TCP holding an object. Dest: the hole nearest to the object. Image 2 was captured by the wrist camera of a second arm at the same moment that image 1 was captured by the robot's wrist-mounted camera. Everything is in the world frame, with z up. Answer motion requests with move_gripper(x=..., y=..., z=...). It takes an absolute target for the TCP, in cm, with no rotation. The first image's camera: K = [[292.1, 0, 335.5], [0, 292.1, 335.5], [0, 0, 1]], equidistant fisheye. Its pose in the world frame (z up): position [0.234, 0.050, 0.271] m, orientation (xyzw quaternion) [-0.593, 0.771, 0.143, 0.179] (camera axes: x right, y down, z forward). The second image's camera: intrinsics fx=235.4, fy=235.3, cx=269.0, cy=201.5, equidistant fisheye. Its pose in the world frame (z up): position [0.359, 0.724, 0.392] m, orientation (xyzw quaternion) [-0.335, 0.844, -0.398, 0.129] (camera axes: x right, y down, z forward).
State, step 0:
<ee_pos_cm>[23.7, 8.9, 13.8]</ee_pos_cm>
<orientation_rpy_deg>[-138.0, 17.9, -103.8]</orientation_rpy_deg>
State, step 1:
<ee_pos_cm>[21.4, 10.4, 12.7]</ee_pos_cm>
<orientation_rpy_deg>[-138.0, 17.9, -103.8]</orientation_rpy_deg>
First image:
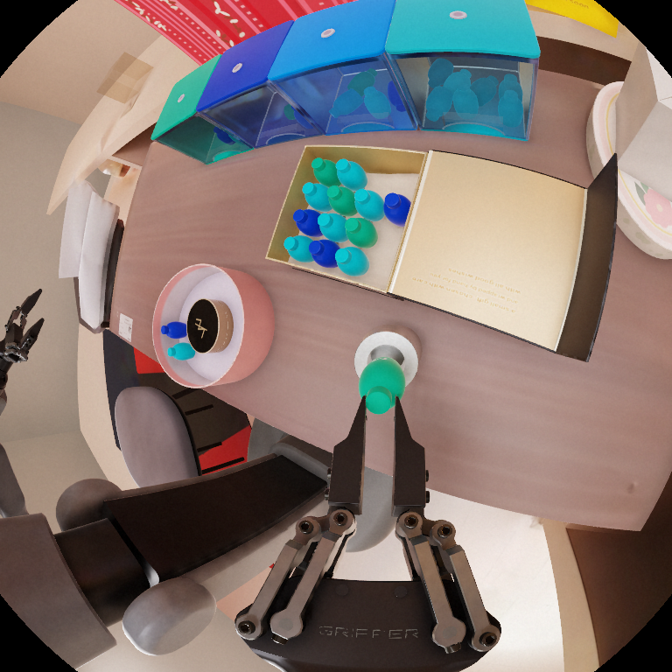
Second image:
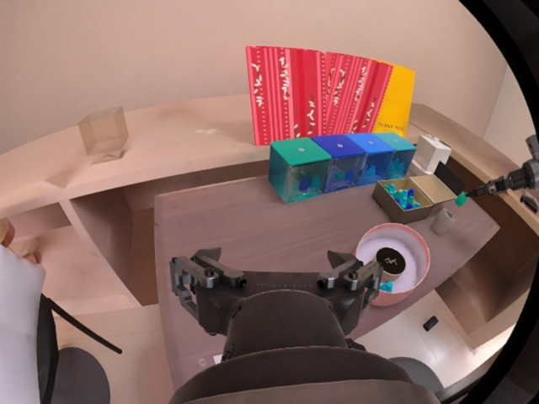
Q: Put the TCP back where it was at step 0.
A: move_gripper(x=23.7, y=8.9, z=13.8)
